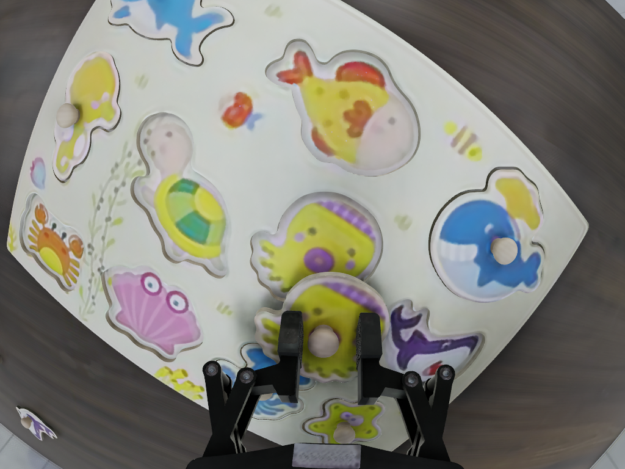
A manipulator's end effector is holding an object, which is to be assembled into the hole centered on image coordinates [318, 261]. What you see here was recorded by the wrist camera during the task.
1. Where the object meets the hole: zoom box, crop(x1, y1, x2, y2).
crop(150, 139, 480, 469)
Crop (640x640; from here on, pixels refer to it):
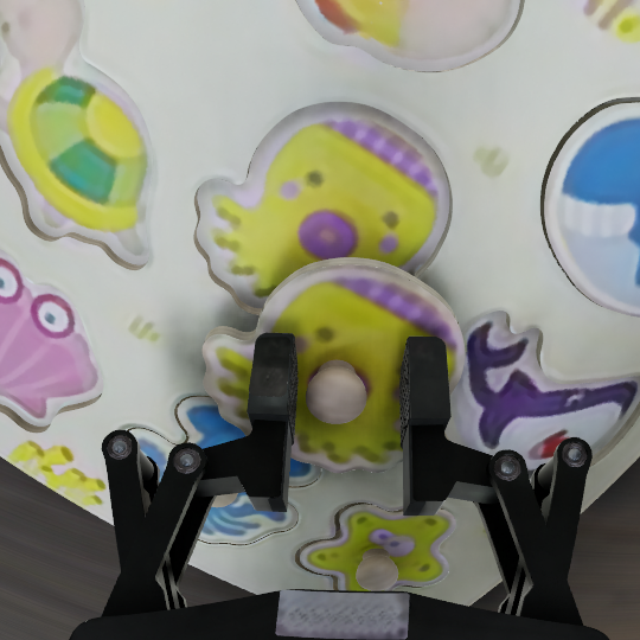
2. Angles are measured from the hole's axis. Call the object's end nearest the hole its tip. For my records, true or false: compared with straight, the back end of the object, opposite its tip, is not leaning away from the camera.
False
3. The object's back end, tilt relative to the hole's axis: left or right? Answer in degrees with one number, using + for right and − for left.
-2
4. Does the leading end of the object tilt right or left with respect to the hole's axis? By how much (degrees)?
Right, 2°
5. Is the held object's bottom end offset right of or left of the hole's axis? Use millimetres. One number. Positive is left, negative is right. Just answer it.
-1.7
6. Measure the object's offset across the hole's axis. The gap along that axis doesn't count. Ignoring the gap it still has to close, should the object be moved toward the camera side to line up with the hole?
Yes
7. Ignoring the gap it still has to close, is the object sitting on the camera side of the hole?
No
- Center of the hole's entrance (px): [327, 236]
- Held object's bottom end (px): [335, 377]
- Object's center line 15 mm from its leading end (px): [334, 418]
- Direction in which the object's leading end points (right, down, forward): [0.05, -0.30, 0.95]
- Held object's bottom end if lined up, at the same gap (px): [326, 256]
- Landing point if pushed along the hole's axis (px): [335, 350]
